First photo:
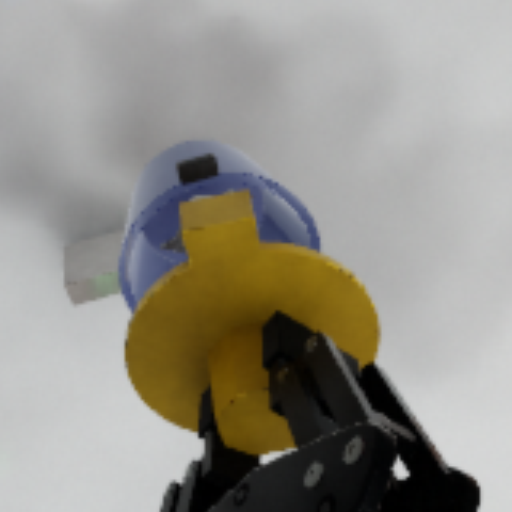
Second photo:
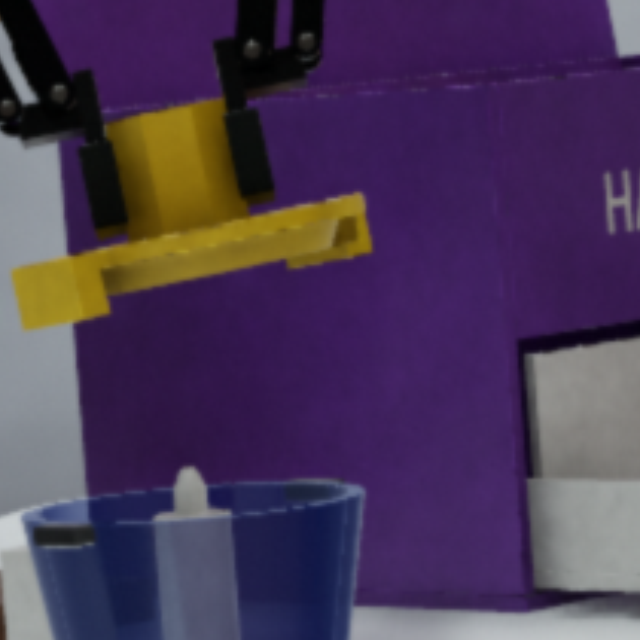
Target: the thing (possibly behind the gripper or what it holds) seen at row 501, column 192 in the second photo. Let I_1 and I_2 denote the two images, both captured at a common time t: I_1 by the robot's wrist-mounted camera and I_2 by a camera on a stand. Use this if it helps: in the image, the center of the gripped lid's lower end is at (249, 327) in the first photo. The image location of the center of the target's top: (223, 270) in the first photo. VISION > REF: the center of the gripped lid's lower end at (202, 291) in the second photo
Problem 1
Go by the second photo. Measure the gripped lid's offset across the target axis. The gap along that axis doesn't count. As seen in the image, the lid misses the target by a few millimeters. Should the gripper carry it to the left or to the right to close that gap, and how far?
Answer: To the left, 5.1 mm
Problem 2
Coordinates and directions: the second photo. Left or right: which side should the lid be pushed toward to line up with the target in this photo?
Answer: left
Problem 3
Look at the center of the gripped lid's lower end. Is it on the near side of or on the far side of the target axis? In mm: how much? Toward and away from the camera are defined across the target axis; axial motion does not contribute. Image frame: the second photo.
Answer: 3.9 mm to the far side
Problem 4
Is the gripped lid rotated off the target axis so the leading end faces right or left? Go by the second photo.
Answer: Right
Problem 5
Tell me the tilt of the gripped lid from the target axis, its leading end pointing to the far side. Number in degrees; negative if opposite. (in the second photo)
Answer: -2
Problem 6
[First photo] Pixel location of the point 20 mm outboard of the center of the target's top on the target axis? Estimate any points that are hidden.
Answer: (236, 304)
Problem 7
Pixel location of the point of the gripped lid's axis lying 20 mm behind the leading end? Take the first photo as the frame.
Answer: (258, 377)
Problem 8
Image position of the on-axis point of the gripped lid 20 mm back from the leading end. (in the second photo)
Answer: (181, 191)
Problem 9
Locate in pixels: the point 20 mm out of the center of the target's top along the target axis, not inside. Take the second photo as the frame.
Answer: (184, 401)
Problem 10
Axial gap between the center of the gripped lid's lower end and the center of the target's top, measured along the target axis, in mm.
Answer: 41.1 mm
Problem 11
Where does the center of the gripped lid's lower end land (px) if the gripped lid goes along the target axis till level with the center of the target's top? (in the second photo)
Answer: (218, 498)
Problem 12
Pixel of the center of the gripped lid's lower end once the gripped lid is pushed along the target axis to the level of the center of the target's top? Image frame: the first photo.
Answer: (222, 253)
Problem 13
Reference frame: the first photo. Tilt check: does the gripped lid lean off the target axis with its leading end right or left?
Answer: Right
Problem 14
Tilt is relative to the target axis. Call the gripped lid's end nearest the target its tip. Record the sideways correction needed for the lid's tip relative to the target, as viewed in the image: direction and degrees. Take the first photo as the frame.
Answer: Left, 7°
